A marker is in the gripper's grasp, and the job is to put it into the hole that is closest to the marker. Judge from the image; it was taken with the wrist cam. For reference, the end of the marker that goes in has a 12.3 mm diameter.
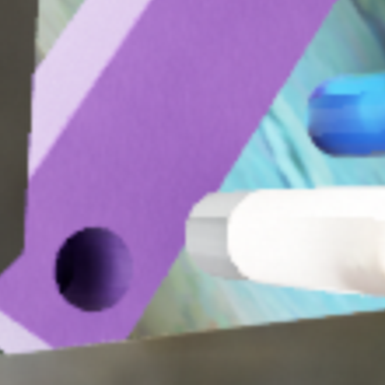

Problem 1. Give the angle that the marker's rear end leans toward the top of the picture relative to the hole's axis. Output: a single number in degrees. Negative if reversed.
-1.0
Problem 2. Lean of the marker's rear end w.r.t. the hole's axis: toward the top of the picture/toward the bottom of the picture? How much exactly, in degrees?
down, 1.0°
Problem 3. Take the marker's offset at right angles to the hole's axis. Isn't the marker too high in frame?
Yes
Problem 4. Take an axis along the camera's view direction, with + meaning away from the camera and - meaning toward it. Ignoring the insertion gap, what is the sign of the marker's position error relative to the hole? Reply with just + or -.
+
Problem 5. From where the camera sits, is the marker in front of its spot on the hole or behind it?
behind
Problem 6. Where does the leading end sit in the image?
(218, 233)
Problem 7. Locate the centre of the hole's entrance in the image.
(94, 269)
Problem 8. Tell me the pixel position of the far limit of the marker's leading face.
(255, 235)
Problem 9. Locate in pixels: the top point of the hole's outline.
(96, 226)
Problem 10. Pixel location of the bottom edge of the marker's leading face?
(216, 276)
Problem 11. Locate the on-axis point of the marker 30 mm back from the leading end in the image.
(325, 238)
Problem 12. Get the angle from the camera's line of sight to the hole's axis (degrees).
21.6°
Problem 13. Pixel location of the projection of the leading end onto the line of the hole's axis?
(181, 275)
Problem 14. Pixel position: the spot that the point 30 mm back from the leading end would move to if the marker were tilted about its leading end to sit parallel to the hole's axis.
(326, 234)
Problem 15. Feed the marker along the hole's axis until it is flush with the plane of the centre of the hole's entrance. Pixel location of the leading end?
(127, 233)
